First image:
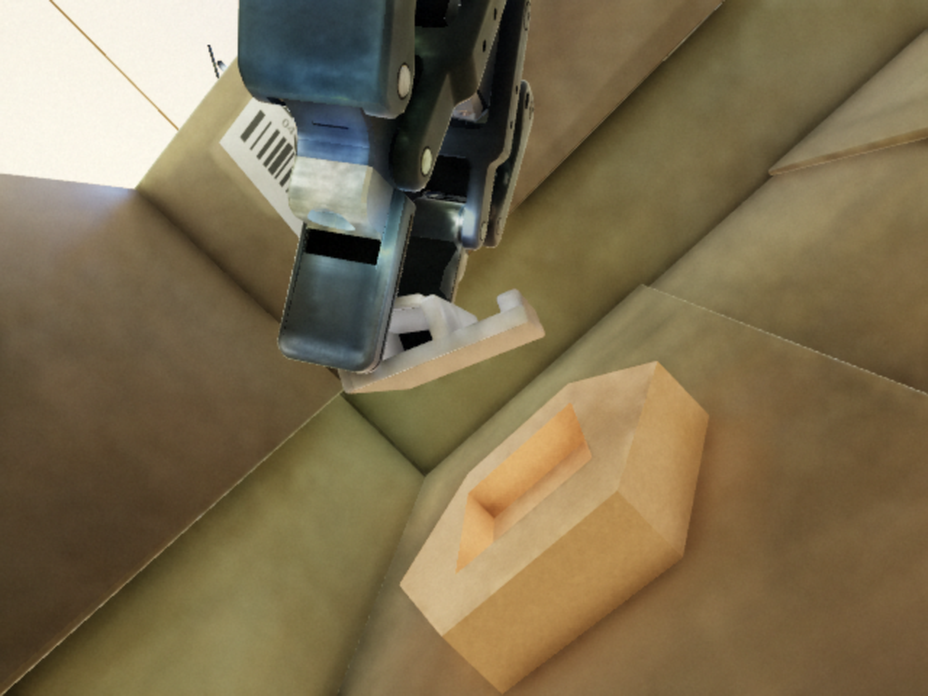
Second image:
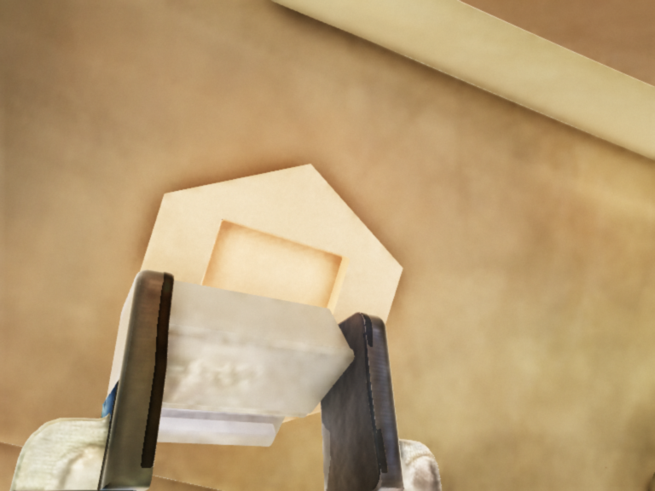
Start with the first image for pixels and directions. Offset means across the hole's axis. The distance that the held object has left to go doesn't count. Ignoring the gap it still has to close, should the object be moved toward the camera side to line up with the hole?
No
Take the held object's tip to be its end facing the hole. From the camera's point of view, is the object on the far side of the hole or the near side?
The near side
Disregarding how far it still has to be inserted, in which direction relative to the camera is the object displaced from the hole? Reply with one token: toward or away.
toward
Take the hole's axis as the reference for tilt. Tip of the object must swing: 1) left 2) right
2
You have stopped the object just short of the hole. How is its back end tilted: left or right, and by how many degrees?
Right, 25°
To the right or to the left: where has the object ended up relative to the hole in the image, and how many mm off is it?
To the right, 10 mm
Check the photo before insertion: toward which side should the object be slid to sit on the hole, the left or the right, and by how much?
The left, 10 mm
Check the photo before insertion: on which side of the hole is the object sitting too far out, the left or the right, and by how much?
The right, 10 mm
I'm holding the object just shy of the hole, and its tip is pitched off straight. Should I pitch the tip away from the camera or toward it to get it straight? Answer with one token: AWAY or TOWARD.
AWAY
